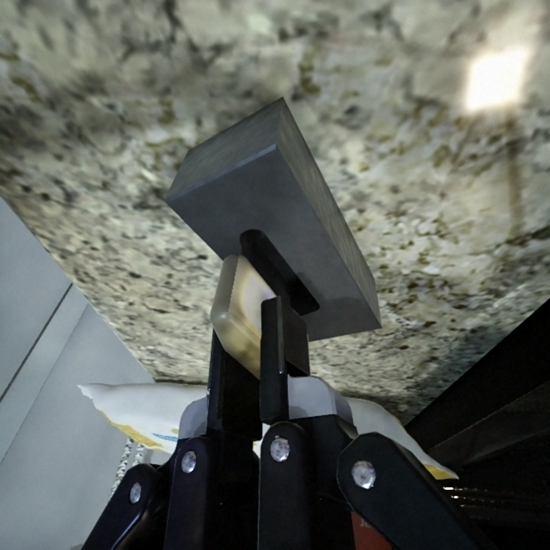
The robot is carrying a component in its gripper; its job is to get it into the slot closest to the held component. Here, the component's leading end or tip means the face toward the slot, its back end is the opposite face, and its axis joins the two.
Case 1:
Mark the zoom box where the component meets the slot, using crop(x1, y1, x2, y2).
crop(160, 190, 390, 420)
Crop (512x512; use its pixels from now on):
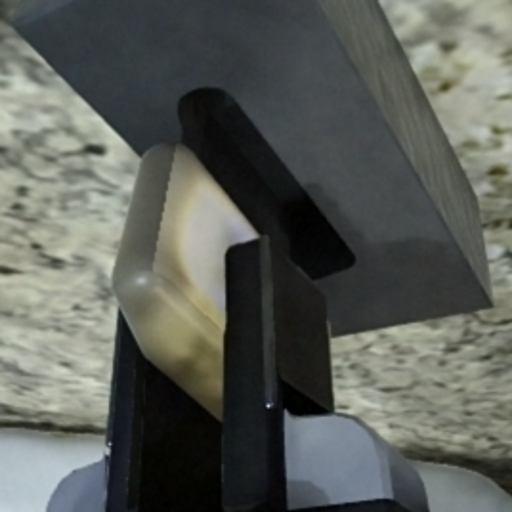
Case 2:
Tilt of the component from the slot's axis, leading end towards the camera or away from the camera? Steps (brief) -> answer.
If it were straight, the component would be seen about 56° from end-on
It's seen about 49° from end-on
Its back end leans 56 - 49 = 7° towards the camera, so its leading end points away from the camera
Answer: Away
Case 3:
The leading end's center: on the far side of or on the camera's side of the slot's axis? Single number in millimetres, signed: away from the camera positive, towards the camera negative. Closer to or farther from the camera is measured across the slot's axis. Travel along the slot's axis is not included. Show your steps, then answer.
Leading end at x=233, y=251, slot at x=263, y=199
Gap along the axis ≈ 11.6 mm
Pushed straight in, it lands at x=240, y=199
Its miss has a component of 1.6 px away from the camera
Scale that way ≈ 3.38 px/mm
Offset = 1.6 / 3.38 = 0.5 mm
Answer: 0.5
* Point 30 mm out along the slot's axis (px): x=249, y=349
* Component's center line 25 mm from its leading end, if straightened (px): x=217, y=388
